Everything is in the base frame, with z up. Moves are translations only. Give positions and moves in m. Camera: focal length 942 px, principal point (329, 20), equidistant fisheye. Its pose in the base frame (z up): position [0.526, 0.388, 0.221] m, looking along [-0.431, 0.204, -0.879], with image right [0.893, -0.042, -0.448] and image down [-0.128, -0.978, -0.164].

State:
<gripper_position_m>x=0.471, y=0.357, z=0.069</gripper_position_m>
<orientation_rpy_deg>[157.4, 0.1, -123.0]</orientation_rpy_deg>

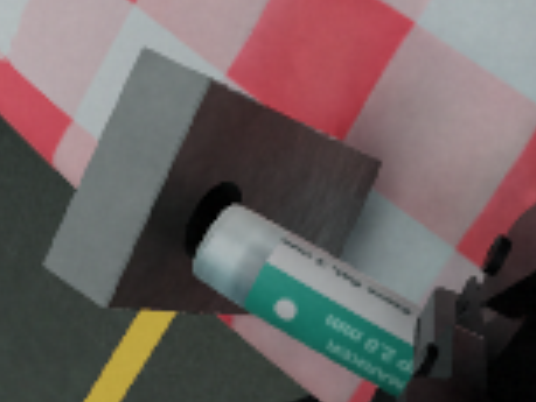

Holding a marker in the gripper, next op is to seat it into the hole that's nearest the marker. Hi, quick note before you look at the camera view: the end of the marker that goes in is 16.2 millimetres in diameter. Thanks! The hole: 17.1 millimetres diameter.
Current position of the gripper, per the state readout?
x=0.471, y=0.357, z=0.069
